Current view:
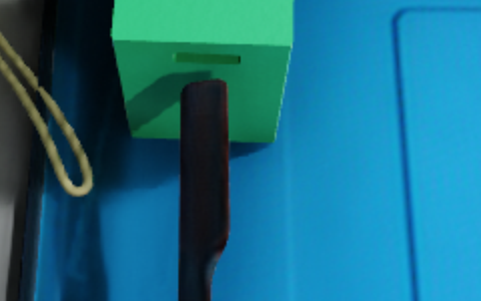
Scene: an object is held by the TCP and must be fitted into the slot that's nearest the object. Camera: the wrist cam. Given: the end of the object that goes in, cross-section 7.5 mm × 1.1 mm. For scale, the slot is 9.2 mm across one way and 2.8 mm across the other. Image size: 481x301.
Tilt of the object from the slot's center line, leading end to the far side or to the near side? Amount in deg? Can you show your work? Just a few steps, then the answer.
If it were straight, the object would be seen about 62° from end-on
It's seen about 70° from end-on
Its rear end leans 70 - 62 = 8° to the far side, so its leading end points to the near side
Final answer: near side, 8°

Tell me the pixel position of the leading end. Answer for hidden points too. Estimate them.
(206, 78)

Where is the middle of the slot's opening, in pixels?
(206, 58)

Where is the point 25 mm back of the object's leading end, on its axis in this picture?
(196, 261)

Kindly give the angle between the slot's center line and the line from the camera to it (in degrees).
61°

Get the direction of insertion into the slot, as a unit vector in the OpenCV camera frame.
[0.06, -0.93, 0.36]

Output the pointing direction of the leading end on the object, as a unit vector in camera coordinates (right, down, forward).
[0.06, -0.97, 0.22]

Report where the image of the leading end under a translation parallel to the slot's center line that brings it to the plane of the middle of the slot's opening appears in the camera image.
(206, 64)

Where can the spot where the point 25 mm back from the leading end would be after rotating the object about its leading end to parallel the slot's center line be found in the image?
(196, 256)
